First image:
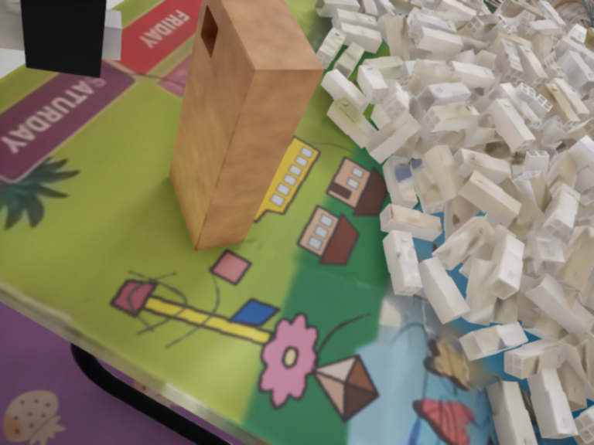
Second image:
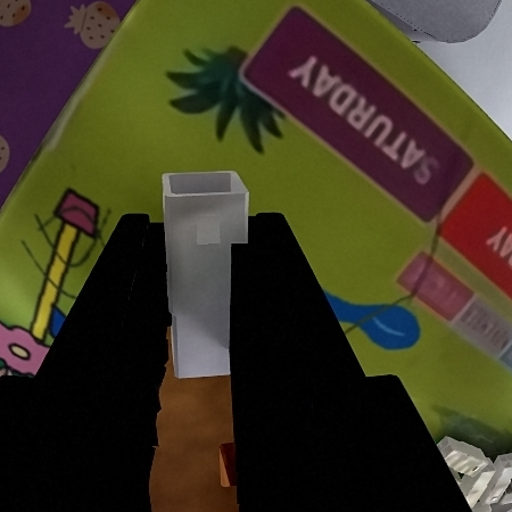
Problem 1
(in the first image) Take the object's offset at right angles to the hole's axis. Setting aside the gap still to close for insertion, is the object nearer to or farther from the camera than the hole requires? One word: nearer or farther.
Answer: nearer
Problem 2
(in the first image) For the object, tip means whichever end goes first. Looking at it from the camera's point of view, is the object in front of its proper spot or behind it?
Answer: front
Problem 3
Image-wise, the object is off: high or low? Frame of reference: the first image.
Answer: Low
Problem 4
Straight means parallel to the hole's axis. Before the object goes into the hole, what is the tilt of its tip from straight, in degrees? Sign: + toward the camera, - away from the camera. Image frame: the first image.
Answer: +8°
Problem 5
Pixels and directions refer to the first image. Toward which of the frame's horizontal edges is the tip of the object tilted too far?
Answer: Toward the bottom edge
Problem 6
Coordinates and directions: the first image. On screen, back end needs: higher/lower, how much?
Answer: Lower, 7°
